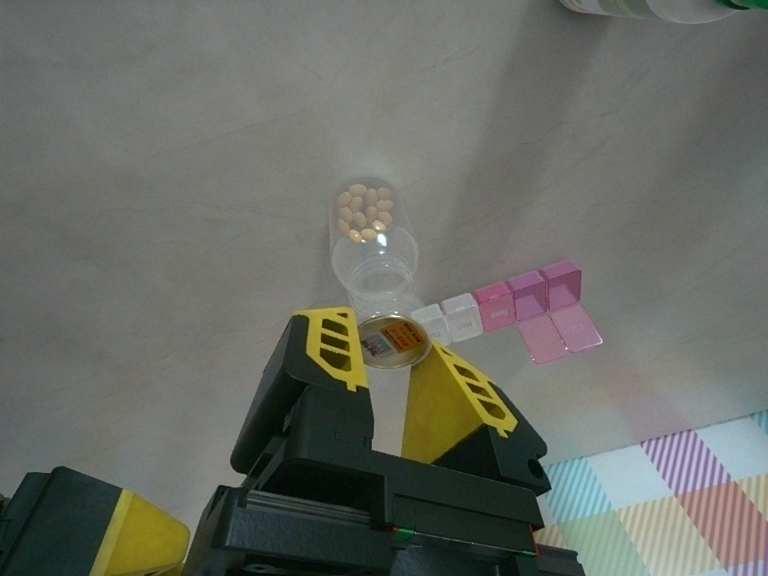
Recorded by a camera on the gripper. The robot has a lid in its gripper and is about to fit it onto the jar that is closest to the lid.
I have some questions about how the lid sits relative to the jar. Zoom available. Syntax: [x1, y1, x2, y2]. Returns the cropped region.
[310, 240, 440, 370]
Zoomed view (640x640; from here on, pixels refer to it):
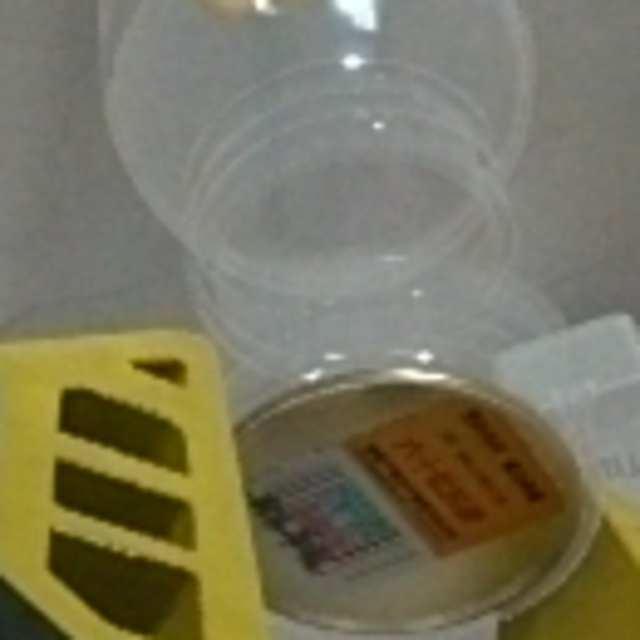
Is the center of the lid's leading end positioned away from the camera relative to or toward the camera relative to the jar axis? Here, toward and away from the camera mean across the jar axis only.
away
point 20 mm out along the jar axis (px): (388, 417)
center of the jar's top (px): (360, 277)
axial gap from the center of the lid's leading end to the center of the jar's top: 15.8 mm
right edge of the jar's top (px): (521, 244)
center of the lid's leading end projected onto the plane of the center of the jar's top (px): (361, 288)
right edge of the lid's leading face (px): (585, 371)
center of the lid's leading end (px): (383, 397)
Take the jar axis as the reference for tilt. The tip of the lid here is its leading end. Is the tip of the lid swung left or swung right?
It's swung right.
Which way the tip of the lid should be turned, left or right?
It should be turned to the left.
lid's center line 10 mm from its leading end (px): (387, 474)
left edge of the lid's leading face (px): (184, 422)
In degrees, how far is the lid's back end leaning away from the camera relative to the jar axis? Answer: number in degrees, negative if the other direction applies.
-1.2
